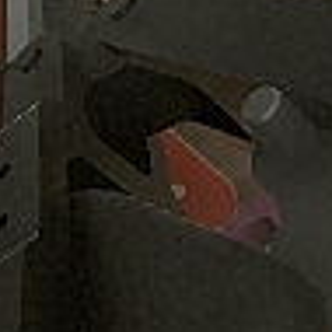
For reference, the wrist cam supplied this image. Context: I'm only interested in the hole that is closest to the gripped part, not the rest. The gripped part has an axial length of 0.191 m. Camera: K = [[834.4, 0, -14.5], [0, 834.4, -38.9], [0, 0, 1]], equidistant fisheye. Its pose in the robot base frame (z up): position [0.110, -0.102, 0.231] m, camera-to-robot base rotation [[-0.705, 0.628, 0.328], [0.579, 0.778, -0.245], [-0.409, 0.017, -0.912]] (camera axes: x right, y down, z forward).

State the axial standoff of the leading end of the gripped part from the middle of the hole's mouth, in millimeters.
12 mm

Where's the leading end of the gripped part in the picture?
[219, 222]

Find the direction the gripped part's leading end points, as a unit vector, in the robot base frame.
[0.00, 0.87, -0.49]

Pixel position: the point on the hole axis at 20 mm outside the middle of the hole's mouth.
[197, 200]

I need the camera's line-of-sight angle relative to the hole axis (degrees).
53 degrees

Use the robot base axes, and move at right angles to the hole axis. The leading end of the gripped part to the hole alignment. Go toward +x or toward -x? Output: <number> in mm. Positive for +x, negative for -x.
0

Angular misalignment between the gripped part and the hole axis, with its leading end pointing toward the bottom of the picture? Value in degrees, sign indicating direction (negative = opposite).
-1

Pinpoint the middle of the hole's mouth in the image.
[244, 245]

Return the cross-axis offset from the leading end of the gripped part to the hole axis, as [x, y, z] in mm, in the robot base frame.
[0.5, -0.6, -1.3]

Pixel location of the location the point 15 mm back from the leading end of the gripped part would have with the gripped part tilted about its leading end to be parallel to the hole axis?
[182, 186]

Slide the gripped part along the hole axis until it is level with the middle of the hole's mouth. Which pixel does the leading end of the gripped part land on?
[247, 247]
